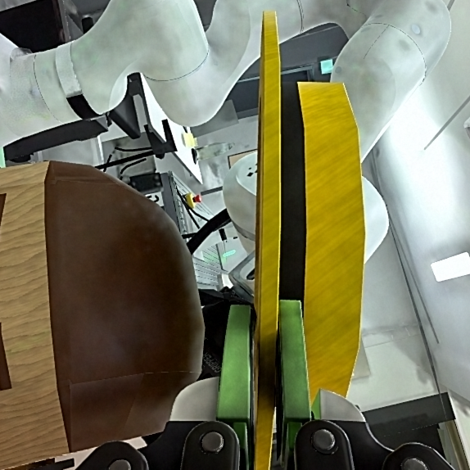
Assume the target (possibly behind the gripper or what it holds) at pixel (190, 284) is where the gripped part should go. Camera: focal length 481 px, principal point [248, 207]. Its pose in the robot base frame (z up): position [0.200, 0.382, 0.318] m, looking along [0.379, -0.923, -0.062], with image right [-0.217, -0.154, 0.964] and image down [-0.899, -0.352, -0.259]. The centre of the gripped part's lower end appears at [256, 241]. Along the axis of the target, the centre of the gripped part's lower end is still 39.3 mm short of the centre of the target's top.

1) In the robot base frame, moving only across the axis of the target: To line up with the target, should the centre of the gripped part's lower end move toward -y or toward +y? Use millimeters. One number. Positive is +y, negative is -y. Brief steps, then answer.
Move toward the bottom of the picture ≈ 12.0 mm, along [-0.96, -0.29, 0.00]
Move away from the viewer ≈ 15.2 mm, along [0.29, -0.96, 0.00]
y: 12.0 × -0.29 + 15.2 × -0.96 = -18.1 mm
=> -18.1
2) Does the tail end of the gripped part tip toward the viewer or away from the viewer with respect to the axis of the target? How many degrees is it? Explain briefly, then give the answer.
If it were straight, the gripped part would be seen about 86° from end-on
It's seen about 91° from end-on
Its tail end leans 91 - 86 = 5° away from the viewer, so its leading end points toward the viewer
=> 5° away
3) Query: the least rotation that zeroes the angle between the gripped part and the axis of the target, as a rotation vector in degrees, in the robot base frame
[-9, 14, 0]
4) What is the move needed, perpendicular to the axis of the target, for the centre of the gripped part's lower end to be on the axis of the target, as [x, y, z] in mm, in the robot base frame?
[-7.1, -17.9, 0.0]
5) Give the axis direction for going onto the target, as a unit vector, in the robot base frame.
[0.00, 0.00, -1.00]
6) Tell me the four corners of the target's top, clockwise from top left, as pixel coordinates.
[171, 229], [192, 250], [207, 335], [187, 326]
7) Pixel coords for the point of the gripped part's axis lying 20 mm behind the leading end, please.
[299, 242]
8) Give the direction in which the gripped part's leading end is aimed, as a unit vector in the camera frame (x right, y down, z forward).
[-1.00, -0.02, 0.01]
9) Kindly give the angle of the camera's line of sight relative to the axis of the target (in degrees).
78
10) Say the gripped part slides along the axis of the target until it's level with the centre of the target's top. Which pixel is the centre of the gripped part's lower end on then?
[177, 262]
